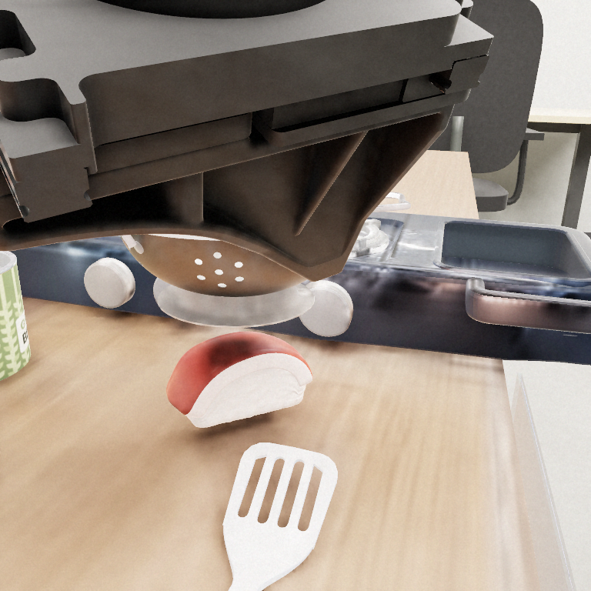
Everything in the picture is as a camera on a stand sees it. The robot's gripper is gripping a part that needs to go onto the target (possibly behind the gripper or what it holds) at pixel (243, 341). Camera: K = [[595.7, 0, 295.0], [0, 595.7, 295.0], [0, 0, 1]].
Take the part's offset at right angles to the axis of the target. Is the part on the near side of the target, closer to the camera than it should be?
Yes
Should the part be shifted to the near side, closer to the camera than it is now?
No
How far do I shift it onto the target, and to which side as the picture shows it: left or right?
3 mm to the right
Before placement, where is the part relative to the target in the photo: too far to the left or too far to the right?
It's too far to the left.
